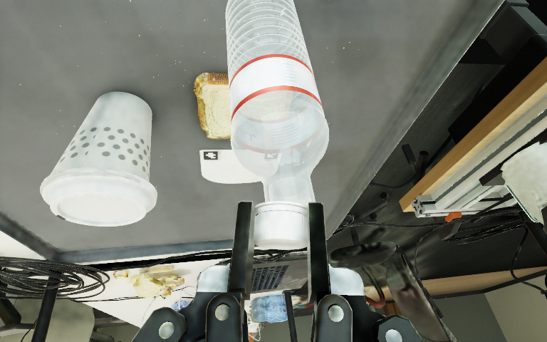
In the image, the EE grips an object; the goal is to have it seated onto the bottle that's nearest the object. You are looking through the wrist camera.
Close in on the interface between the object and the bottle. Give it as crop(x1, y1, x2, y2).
crop(230, 150, 370, 290)
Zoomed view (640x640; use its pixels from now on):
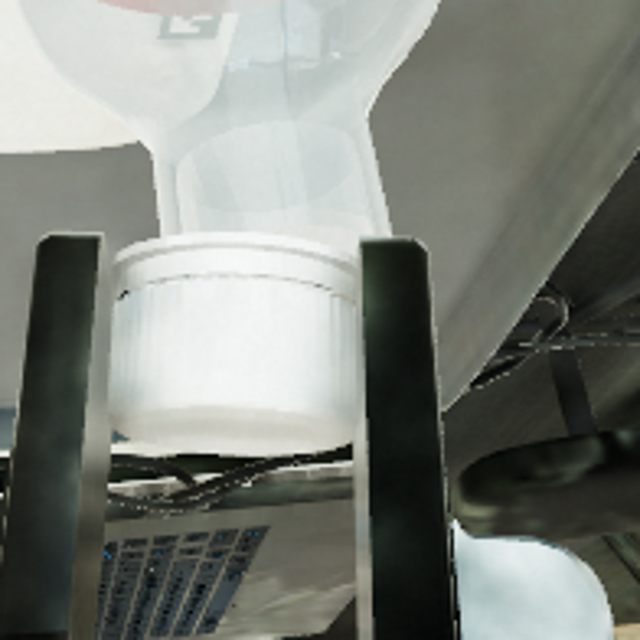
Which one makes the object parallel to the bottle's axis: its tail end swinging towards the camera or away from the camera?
Towards
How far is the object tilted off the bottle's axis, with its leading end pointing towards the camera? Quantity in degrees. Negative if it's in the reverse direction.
6.4
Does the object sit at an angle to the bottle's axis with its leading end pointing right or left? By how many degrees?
10.5° right
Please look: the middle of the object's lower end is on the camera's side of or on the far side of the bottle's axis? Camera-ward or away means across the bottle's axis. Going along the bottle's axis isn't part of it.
Camera's side
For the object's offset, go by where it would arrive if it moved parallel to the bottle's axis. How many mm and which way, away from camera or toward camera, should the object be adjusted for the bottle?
16 mm away from the camera.
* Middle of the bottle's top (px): (284, 270)
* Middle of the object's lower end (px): (239, 271)
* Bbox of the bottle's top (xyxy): [190, 225, 380, 311]
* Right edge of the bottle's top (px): (380, 255)
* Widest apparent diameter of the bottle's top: 192 px
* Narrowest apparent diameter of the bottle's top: 81 px
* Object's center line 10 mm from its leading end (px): (236, 368)
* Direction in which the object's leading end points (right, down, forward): [0.05, -0.90, 0.43]
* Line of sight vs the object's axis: 72.1°
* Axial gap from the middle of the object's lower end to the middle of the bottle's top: 7 mm
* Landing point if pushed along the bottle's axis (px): (230, 214)
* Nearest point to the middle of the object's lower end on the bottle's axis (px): (294, 324)
